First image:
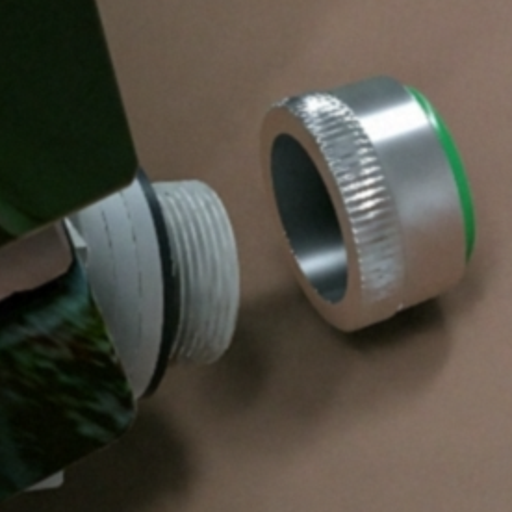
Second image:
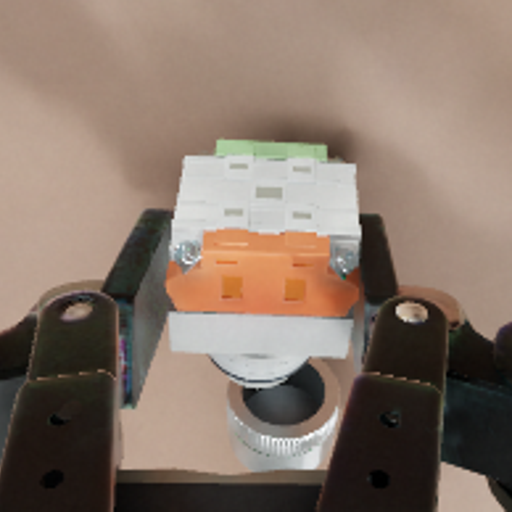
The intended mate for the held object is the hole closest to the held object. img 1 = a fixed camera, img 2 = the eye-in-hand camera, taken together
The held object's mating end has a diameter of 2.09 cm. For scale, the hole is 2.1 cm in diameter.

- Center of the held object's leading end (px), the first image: (203, 271)
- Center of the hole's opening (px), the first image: (308, 218)
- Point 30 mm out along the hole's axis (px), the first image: (69, 299)
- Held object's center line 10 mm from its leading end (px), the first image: (120, 279)
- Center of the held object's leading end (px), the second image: (259, 346)
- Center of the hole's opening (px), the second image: (283, 389)
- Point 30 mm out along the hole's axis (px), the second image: (289, 294)
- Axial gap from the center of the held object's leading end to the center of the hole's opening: 15.9 mm
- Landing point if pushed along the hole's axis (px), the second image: (257, 395)
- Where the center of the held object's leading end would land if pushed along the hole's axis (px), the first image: (330, 228)

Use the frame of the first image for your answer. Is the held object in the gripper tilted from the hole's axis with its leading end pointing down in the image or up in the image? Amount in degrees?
13° down

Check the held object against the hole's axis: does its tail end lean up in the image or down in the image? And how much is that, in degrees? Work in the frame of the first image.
13° up

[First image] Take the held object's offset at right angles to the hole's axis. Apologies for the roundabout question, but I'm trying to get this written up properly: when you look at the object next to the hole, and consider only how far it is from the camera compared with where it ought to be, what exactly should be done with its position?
Move it farther from the camera

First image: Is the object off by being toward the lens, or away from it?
Toward the lens, 6.7 mm.

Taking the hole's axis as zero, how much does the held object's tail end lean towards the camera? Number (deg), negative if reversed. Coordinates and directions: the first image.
+8
